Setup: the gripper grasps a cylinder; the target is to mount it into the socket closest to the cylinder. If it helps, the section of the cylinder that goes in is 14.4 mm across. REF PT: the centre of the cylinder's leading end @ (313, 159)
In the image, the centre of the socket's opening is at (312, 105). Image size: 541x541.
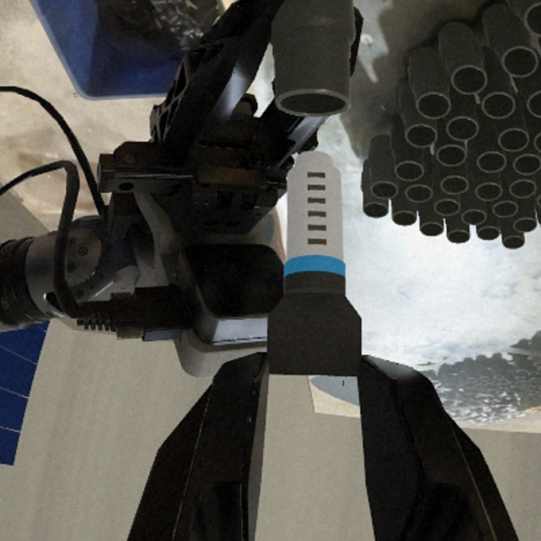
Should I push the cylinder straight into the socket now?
No. Tilt the cylinder's back end 17 degrees away from the viewer, pivoting on its leading end. Then push it straight in.
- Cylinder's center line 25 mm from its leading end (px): (315, 244)
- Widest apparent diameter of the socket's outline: 66 px
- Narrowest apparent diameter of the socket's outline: 22 px
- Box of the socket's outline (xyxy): [279, 93, 346, 115]
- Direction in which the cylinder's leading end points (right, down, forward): [0.04, -0.99, 0.11]
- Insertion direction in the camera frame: [0.00, -0.98, -0.19]
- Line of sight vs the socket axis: 70 degrees
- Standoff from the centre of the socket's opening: 15.9 mm
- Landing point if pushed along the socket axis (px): (312, 106)
